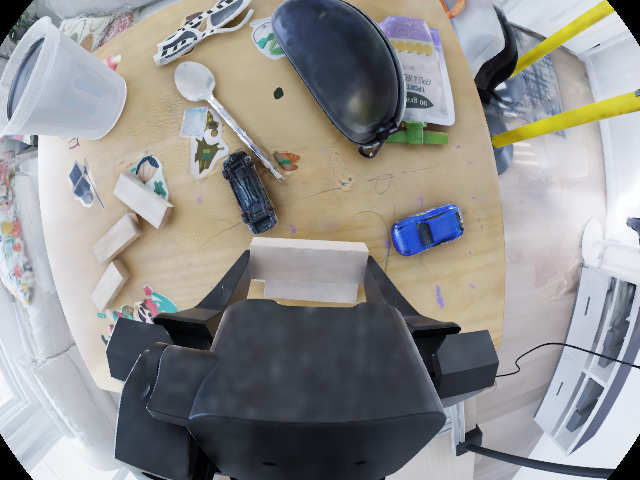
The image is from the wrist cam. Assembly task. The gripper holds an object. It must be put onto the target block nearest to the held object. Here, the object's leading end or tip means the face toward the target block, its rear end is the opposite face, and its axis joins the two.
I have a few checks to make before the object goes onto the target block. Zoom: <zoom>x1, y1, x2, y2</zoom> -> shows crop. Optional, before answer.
<zoom>210, 130, 400, 320</zoom>
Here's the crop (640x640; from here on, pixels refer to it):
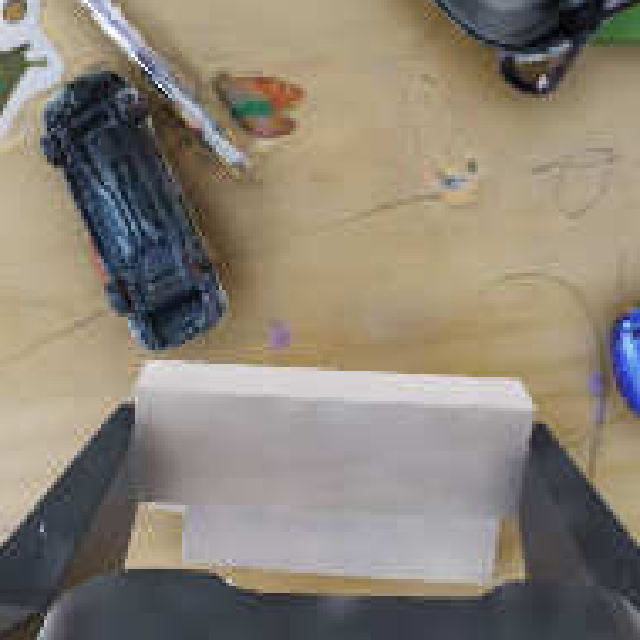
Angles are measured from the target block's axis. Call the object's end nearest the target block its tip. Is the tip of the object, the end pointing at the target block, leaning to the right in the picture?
No
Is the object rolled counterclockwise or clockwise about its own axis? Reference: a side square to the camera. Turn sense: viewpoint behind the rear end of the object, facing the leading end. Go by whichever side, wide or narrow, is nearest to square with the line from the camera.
Clockwise
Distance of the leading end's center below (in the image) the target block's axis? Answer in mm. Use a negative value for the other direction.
-30
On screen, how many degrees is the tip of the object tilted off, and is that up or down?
15°, up
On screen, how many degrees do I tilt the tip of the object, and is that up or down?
15°, down
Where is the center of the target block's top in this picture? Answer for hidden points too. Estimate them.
(339, 528)
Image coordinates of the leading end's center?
(331, 425)
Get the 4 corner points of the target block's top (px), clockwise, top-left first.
(183, 463), (504, 488), (492, 587), (181, 563)
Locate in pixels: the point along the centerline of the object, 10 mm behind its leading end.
(332, 448)
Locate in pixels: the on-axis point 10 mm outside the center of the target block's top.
(337, 542)
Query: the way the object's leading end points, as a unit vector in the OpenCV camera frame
[-0.05, -0.39, 0.92]
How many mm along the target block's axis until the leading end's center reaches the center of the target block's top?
Unclear at this size: about 15 to 37 mm. A closer look would help.
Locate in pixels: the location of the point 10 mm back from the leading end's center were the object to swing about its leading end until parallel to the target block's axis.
(328, 435)
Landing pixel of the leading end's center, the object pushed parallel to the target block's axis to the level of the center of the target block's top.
(337, 405)
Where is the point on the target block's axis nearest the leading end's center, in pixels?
(335, 561)
